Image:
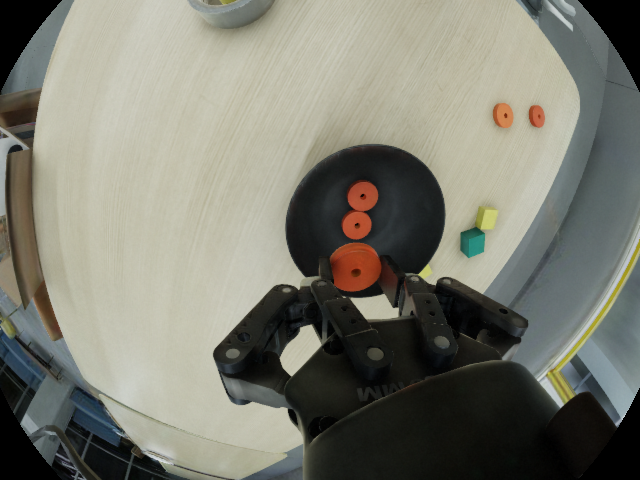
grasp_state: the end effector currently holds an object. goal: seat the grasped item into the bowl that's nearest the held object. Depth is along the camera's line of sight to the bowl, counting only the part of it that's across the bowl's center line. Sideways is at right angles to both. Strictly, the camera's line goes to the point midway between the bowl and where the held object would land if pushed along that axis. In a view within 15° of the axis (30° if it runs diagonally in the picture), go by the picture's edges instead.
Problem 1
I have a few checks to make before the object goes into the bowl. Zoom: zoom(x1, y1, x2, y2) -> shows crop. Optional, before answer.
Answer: zoom(150, 40, 530, 420)
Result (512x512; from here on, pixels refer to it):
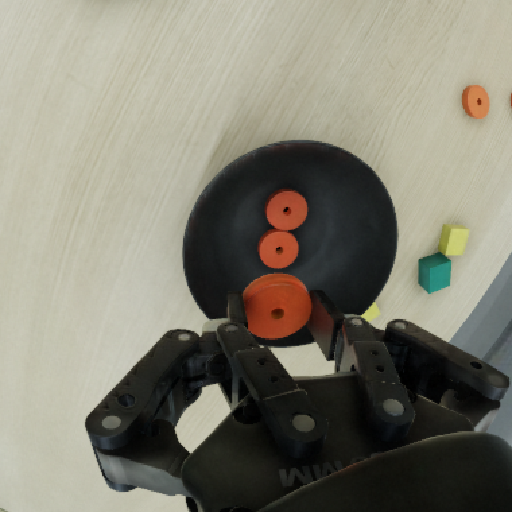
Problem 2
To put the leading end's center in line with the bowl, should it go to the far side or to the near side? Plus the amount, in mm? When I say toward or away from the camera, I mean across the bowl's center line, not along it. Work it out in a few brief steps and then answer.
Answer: Leading end at (274, 301), bowl at (298, 257)
Gap along the axis ≈ 68.5 mm
Pushed straight in, it lands at (256, 251)
Its miss has a component of 24.3 px to the near side
Scale that way ≈ 1.23 px/mm
Offset = 24.3 / 1.23 = 19.8 mm
=> far side, 19.8 mm
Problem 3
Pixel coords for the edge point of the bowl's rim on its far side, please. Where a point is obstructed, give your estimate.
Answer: (332, 334)
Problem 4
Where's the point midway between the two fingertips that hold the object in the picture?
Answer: (274, 306)
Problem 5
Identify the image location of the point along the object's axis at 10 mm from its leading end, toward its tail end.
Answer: (277, 313)
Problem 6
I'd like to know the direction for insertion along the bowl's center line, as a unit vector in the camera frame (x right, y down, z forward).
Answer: [-0.06, -0.44, 0.90]
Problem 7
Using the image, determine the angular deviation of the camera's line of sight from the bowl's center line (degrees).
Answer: 28 degrees
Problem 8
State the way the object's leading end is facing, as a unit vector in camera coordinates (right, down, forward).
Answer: [-0.06, -0.52, 0.85]
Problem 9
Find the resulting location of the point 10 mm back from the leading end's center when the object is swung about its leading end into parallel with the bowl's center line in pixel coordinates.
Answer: (277, 311)
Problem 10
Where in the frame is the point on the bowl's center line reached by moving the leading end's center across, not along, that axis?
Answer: (328, 307)
